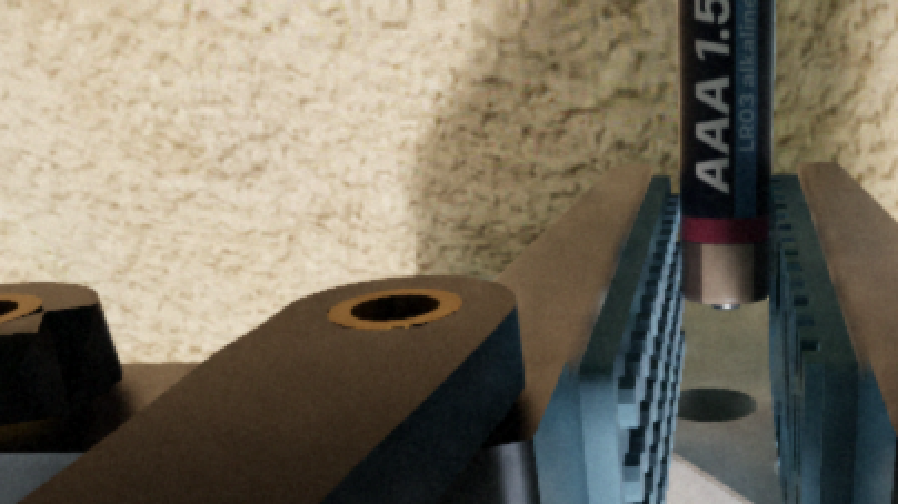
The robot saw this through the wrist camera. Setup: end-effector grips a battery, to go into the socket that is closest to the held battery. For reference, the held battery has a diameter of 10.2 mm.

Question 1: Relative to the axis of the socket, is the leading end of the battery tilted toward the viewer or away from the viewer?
toward
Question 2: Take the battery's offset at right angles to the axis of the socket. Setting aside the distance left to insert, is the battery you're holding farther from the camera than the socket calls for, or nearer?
Nearer
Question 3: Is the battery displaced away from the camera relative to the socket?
No
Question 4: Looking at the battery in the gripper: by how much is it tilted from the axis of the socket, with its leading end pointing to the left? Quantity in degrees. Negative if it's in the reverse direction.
-1
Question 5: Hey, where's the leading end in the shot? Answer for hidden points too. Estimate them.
x=725, y=307
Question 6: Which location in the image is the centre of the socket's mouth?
x=709, y=404
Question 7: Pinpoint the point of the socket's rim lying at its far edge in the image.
x=710, y=387
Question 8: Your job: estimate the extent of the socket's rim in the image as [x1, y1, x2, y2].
[661, 387, 757, 421]
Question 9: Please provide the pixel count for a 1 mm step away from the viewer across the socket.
2.8
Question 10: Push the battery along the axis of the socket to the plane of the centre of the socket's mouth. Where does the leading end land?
x=723, y=425
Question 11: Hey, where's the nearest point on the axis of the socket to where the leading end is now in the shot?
x=710, y=291
